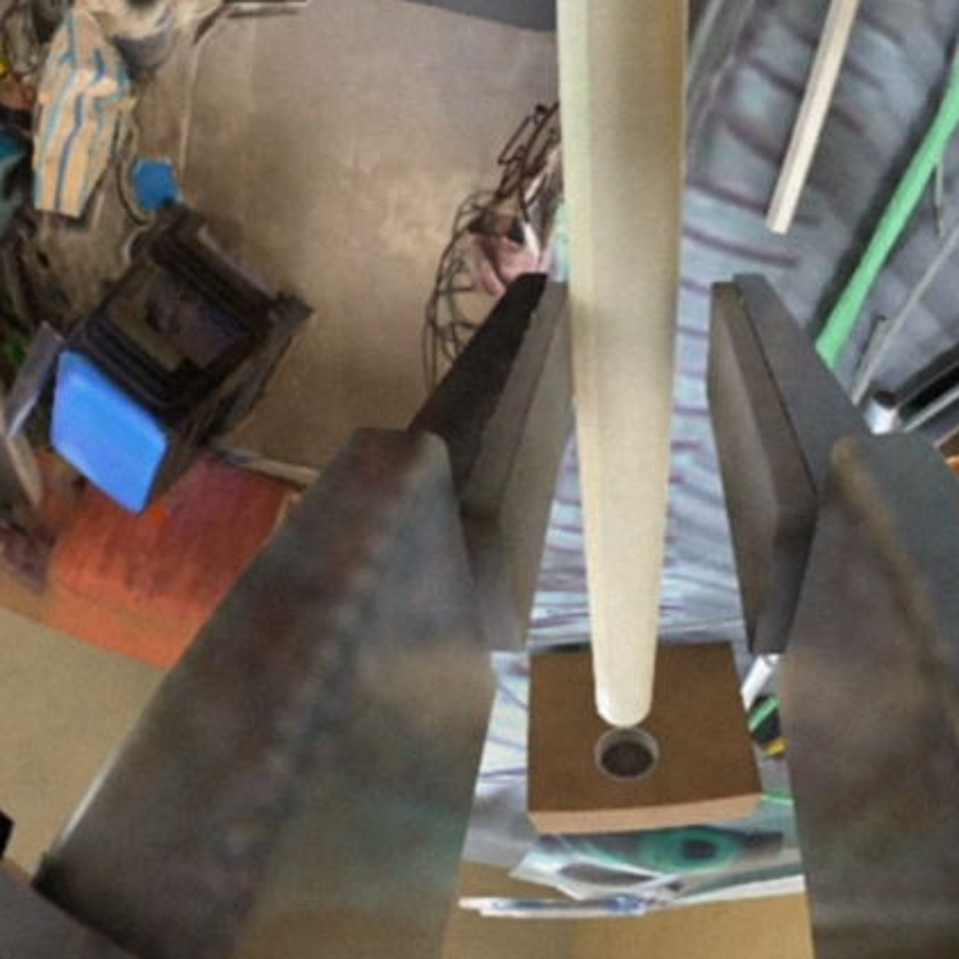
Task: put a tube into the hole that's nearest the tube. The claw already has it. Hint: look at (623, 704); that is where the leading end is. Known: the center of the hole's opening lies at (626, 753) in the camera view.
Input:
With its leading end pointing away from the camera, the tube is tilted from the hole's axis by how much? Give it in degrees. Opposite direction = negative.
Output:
1.8
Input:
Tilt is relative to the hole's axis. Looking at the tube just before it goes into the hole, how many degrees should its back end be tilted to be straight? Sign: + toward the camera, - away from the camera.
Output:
-1.8°
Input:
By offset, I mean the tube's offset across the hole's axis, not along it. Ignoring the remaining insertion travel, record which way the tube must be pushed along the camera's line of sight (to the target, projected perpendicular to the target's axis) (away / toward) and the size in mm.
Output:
Away, 5.8 mm
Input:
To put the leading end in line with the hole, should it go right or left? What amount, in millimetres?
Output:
Right, 0.3 mm
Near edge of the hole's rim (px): (627, 778)
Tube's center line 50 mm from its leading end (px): (623, 619)
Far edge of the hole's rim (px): (625, 728)
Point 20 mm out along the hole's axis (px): (625, 733)
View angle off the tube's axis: 23.0°
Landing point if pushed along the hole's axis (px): (626, 767)
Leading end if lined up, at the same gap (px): (624, 686)
